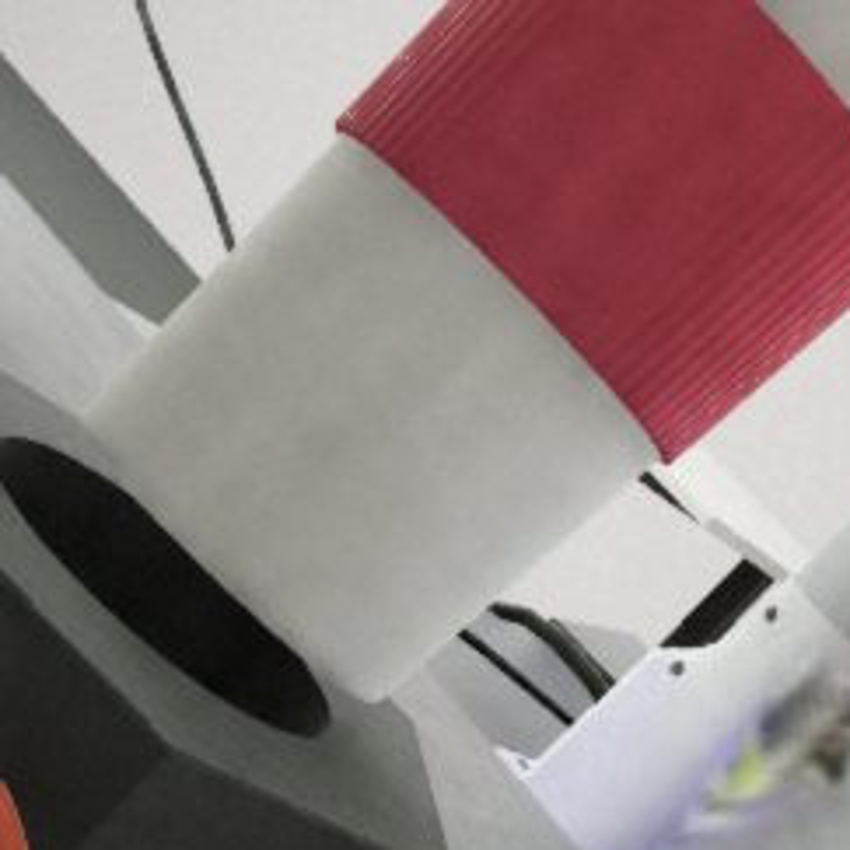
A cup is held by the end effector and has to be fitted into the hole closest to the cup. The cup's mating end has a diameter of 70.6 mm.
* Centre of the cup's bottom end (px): (225, 565)
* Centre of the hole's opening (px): (168, 586)
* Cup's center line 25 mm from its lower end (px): (335, 459)
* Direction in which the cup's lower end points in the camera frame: [-0.70, 0.70, -0.13]
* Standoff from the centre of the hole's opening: 9.2 mm
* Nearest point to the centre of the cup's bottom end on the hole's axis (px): (206, 546)
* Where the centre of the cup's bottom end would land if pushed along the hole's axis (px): (186, 605)
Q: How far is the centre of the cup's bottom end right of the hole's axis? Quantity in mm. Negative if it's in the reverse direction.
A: +4.4
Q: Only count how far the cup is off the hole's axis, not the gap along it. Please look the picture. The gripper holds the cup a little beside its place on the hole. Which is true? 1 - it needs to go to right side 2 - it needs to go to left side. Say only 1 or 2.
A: 2
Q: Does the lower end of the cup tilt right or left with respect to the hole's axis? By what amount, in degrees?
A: 2° left
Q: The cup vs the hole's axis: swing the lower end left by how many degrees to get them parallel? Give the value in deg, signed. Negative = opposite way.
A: -2
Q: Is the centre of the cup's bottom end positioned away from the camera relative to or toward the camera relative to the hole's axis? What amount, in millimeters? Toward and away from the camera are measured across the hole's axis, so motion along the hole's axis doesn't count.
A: Unclear from this view: probably between 9.0 mm toward and 2.0 mm away. I'd look again from closer, or from another side.
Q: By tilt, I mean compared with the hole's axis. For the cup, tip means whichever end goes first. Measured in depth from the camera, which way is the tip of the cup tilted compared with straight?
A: Toward the camera
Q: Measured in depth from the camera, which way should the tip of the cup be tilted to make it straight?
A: Away from the camera
